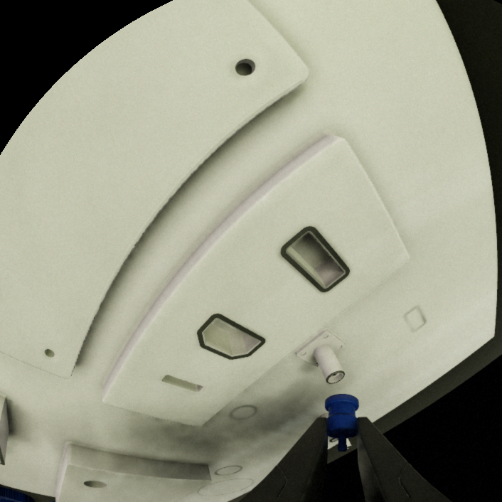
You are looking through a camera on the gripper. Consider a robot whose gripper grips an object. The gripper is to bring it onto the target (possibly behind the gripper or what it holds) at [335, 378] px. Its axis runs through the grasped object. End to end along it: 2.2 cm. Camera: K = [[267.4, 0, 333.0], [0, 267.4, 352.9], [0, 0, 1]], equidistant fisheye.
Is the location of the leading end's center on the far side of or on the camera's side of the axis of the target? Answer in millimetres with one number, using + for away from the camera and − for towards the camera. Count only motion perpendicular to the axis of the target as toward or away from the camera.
8

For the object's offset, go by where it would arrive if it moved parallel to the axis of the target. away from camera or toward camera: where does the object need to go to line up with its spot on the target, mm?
toward camera, 8 mm

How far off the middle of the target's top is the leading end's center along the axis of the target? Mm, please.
7 mm

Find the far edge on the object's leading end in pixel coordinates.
(344, 408)

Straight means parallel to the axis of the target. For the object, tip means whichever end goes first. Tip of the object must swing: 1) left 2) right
1

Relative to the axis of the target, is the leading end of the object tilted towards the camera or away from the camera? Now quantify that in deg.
5.5 degrees away

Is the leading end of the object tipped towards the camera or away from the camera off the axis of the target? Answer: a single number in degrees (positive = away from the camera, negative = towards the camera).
5.5

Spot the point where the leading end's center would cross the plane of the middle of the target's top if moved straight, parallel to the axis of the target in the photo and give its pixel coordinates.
(335, 388)

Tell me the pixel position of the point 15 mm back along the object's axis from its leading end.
(342, 434)

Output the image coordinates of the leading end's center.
(341, 401)

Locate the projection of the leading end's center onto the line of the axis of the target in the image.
(342, 391)
